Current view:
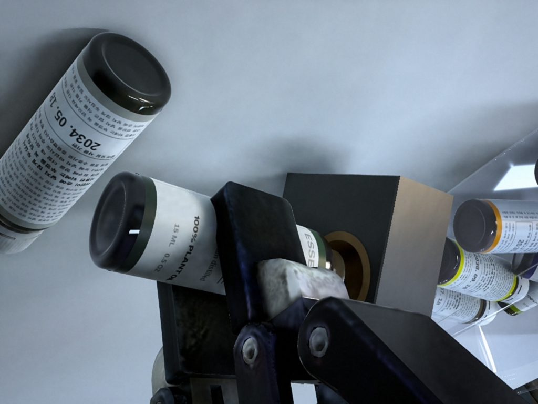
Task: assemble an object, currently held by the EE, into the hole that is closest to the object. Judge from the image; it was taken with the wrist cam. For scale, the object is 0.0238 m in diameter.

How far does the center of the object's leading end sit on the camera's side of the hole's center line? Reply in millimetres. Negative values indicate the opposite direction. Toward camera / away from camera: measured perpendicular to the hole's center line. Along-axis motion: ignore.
4

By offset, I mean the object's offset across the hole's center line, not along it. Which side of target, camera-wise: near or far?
Near.

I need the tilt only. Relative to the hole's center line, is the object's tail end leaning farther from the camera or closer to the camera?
farther

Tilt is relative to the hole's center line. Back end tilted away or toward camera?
away

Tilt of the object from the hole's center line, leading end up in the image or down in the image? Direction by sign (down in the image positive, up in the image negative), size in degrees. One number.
3.1

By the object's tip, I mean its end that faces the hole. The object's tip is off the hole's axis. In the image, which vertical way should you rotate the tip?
Up
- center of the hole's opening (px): [334, 277]
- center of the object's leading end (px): [326, 275]
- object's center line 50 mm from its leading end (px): [182, 237]
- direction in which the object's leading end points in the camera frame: [0.78, 0.27, 0.56]
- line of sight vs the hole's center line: 45.5 degrees
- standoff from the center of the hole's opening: 8 mm
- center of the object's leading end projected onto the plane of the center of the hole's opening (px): [343, 278]
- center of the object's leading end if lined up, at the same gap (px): [316, 274]
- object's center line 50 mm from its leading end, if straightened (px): [182, 248]
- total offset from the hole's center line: 4 mm
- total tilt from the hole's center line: 3.6 degrees
